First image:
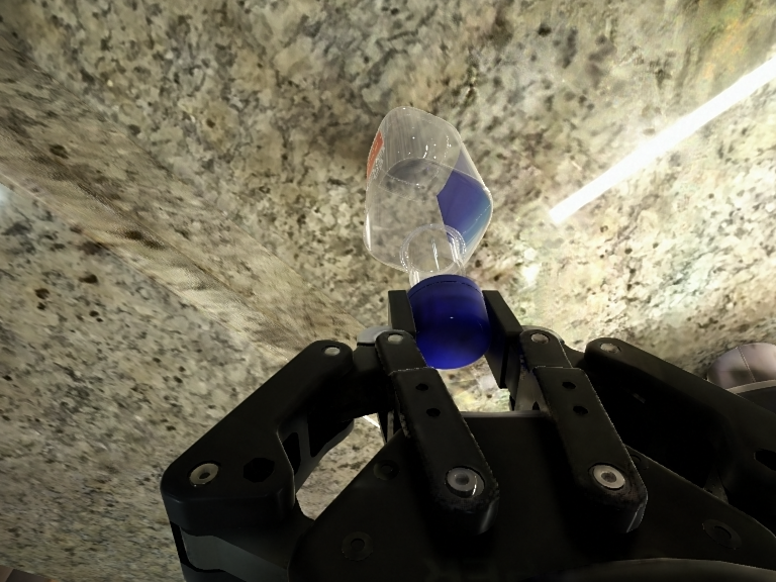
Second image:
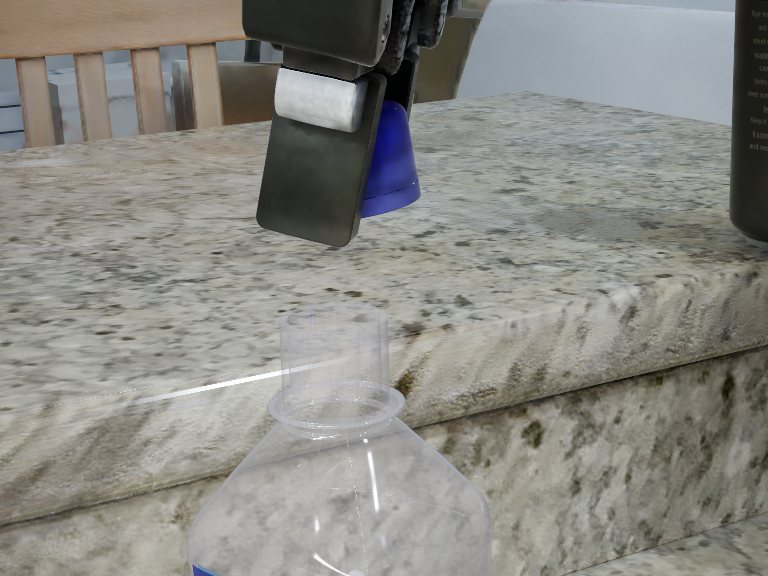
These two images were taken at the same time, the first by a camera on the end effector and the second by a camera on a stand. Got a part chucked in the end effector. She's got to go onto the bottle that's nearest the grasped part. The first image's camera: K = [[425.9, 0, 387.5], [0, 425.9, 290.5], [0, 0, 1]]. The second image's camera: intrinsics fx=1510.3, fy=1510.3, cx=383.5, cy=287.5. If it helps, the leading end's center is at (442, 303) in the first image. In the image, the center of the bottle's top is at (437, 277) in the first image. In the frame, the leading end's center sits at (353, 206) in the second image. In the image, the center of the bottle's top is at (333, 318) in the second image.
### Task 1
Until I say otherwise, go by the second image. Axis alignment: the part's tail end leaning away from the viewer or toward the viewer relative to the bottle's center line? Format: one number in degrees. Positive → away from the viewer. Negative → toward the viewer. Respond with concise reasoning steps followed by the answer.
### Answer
Leading end at (353, 206)
10 mm back along its center line: (345, 163)
If it were straight, that would be at (351, 163)
The difference has a component of 0.2 px away from the viewer
At about 0.81 px/mm, that's 0.2 / 0.81 = 0.2 mm
Its tail end leans asin(0.2 / 10) = 1° that way, so its leading end points toward the viewer
Final answer: 1
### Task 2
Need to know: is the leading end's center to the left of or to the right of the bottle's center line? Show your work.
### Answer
Leading end at (353, 206), bottle at (333, 318)
Gap along the axis ≈ 26.2 mm
Pushed straight on, it lands at (357, 317)
Its miss has a component of 23.8 px to the right
Scale that way ≈ 4.32 px/mm
Offset = 23.8 / 4.32 = 5.5 mm
Final answer: right
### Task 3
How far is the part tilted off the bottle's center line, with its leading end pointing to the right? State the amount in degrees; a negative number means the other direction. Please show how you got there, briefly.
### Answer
Leading end at (353, 206)
10 mm back along its center line: (345, 163)
If it were straight, that would be at (351, 163)
The difference has a component of 5.9 px to the left
At about 4.44 px/mm, that's 5.9 / 4.44 = 1.3 mm
Its tail end leans asin(1.3 / 10) = 7° that way, so its leading end points to the right
Final answer: 7
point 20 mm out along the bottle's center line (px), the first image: (442, 304)
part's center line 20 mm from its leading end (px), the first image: (449, 343)
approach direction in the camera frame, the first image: [-0.02, -0.59, 0.81]
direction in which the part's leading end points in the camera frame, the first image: [-0.03, -0.69, 0.72]
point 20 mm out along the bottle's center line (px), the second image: (330, 233)
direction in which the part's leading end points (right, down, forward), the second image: [0.16, 0.96, 0.24]
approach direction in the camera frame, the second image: [0.03, 0.96, 0.26]
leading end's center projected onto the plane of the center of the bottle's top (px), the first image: (435, 267)
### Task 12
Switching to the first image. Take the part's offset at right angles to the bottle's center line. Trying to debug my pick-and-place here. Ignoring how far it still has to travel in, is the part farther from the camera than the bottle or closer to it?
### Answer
Closer
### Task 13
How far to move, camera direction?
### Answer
5.5 mm away from the camera.
